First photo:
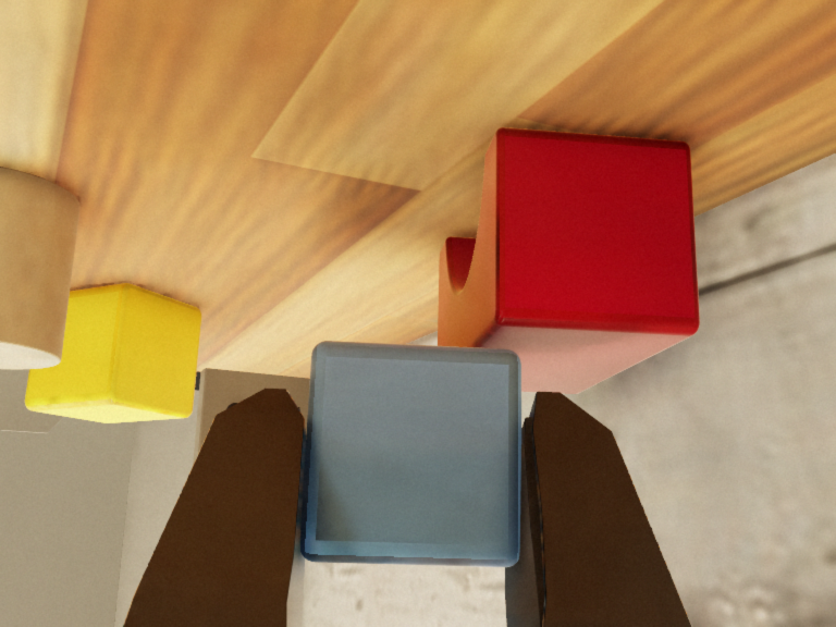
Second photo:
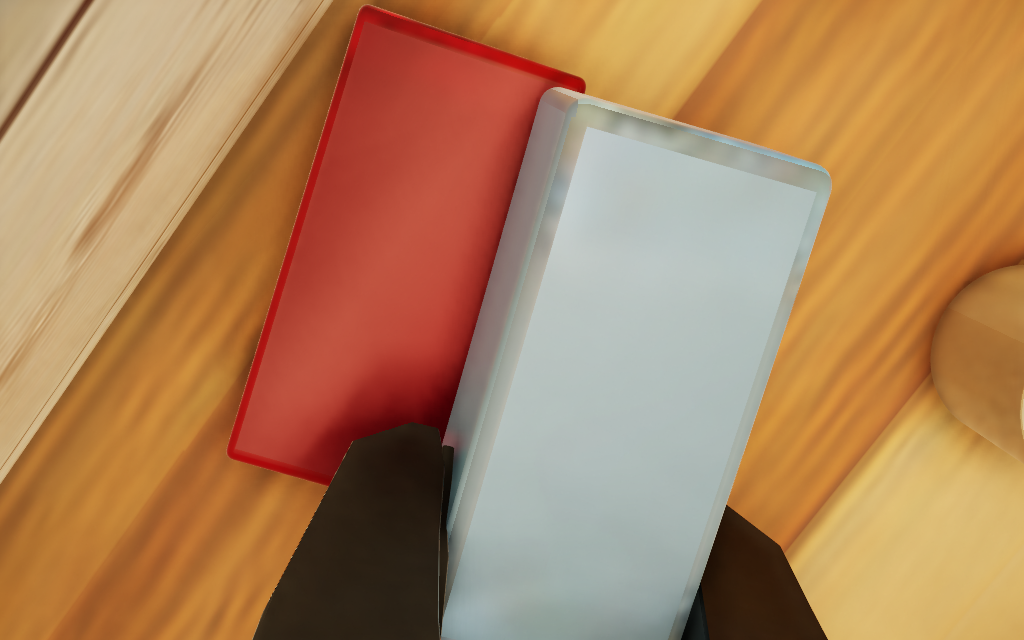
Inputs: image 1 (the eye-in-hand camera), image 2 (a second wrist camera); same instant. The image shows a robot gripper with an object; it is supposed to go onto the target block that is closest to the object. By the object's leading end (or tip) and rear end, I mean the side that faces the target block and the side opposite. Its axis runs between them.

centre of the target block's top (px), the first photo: (546, 367)
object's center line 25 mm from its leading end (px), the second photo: (617, 407)

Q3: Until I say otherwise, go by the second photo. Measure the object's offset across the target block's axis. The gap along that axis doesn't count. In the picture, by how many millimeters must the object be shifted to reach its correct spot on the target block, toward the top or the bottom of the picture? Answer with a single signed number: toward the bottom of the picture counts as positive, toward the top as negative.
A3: -8.9 mm

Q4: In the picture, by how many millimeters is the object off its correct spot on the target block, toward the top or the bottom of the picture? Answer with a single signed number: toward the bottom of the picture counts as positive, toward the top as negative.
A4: +8.9 mm
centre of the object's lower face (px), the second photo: (583, 349)
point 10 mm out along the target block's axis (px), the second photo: (401, 291)
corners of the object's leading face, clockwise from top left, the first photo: (312, 336), (523, 346), (466, 411), (324, 406)
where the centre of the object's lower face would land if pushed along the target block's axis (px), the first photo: (405, 359)
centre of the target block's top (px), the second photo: (402, 276)
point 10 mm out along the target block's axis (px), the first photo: (546, 426)
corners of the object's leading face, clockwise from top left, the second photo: (543, 84), (762, 147), (619, 588), (413, 540)
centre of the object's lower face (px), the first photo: (405, 381)

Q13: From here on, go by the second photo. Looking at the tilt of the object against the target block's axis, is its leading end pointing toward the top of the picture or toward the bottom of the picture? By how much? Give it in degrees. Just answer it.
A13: 0°
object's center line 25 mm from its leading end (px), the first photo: (399, 538)
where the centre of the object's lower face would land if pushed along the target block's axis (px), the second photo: (579, 342)

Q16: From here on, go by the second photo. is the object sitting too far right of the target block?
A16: yes

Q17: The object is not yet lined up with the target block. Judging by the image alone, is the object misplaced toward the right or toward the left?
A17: Toward the right
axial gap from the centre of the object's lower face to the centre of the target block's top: 3.8 mm

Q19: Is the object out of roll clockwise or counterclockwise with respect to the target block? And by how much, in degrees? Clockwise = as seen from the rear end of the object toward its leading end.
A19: counterclockwise, 3°

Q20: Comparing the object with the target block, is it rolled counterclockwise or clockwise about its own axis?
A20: counterclockwise

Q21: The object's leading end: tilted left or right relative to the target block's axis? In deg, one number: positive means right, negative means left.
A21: 0

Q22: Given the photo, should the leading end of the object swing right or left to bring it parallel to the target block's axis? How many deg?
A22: 0°

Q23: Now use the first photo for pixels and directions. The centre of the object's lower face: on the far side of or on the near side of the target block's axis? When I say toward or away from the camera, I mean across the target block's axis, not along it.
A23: near side

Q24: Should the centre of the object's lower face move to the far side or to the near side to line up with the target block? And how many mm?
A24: far side, 5.6 mm
